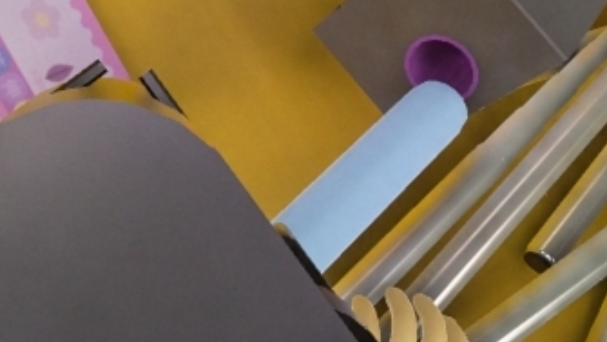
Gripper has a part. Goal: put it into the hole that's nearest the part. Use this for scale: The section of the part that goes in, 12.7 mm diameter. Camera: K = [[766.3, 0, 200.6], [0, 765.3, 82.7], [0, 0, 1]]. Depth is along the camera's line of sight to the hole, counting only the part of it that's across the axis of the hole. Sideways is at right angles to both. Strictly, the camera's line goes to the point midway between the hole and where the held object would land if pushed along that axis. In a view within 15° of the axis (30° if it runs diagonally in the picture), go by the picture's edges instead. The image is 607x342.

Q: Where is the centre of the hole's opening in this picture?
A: [440, 69]
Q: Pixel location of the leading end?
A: [444, 101]
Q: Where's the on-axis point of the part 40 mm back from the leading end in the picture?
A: [317, 226]
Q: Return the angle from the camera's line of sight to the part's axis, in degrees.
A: 54°
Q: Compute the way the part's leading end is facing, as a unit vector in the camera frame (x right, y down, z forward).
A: [0.72, -0.57, 0.40]
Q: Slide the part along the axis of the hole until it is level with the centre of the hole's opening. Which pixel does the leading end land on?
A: [454, 90]
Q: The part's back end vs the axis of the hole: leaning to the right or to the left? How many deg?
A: left, 3°
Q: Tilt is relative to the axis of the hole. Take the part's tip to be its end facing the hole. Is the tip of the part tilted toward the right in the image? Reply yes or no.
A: yes
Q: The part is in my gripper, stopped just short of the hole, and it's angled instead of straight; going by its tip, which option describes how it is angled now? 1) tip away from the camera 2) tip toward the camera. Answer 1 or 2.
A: 2
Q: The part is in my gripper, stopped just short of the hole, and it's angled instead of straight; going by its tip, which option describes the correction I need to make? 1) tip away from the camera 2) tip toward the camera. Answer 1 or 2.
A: 1
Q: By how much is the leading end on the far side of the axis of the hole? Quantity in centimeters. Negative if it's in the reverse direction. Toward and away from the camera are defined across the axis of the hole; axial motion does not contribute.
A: 0.17
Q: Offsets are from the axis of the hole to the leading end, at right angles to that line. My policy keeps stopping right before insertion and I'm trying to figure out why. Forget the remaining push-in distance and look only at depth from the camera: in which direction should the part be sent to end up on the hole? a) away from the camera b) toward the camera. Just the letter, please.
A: b
